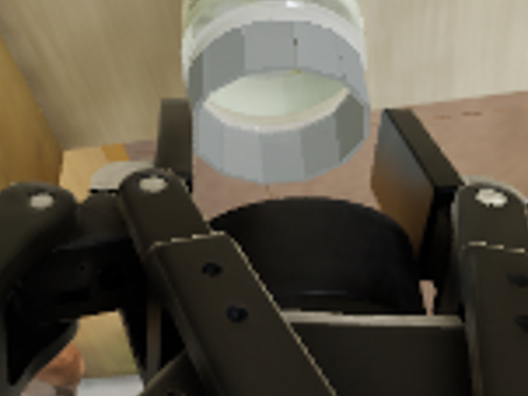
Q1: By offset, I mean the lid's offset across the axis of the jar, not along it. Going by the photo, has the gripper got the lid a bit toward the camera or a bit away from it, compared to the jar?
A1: A bit away from the camera, 5.3 mm.
